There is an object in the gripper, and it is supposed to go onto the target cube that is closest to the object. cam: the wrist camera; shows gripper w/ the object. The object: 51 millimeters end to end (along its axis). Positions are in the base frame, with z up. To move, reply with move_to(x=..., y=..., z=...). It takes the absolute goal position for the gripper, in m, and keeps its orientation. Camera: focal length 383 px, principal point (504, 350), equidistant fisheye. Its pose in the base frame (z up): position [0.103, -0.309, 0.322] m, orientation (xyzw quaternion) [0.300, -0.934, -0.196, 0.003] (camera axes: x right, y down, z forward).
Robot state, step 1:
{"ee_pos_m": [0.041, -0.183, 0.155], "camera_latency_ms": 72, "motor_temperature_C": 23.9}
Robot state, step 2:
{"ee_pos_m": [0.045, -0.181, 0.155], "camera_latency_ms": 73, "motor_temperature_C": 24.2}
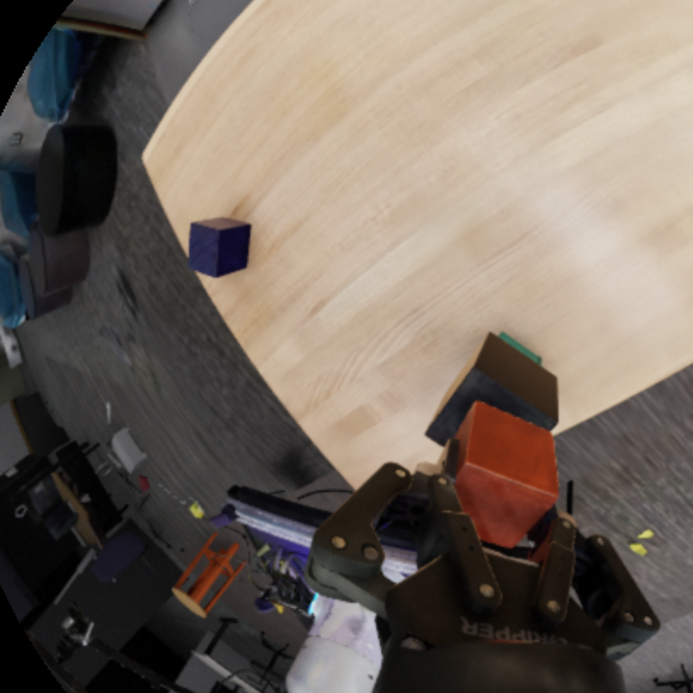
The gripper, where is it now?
[0.045, -0.181, 0.155]
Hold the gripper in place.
move_to(x=0.045, y=-0.181, z=0.155)
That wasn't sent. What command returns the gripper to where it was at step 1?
move_to(x=0.041, y=-0.183, z=0.155)
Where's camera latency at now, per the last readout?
73 ms
